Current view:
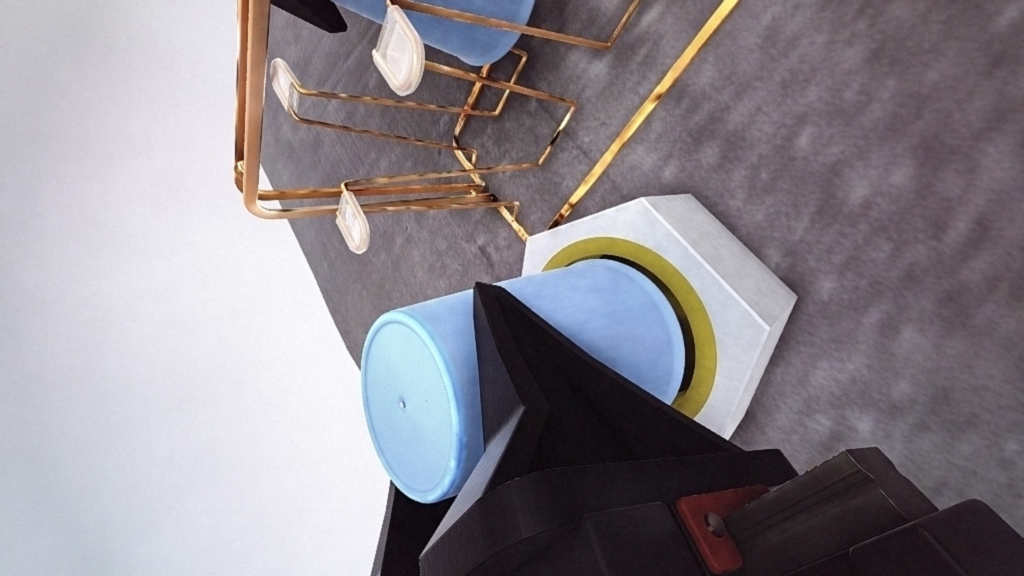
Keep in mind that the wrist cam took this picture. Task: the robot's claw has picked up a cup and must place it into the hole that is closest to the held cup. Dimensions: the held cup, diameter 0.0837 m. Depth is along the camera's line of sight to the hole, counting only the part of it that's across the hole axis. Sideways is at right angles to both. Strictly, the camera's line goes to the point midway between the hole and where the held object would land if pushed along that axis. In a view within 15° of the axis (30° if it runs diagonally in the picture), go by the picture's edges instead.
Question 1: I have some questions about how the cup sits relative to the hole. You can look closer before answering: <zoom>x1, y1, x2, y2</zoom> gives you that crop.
<zoom>390, 80, 850, 540</zoom>
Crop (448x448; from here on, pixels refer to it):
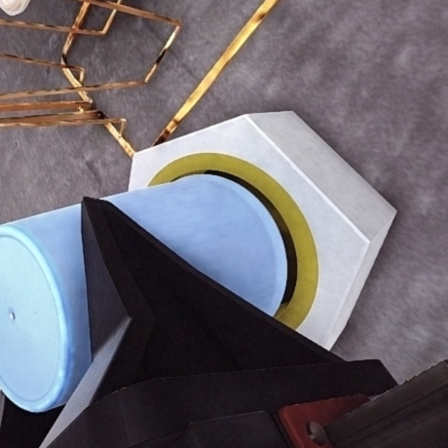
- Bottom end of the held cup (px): (203, 257)
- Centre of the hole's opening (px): (210, 252)
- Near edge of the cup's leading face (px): (274, 219)
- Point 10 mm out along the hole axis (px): (199, 258)
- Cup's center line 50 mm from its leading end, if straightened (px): (137, 292)
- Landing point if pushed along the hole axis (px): (211, 252)
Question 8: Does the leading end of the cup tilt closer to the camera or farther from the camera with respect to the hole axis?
Farther
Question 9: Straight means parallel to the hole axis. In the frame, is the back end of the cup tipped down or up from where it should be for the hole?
up
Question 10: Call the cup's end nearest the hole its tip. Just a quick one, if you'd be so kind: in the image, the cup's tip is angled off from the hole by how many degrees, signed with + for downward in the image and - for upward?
+6°
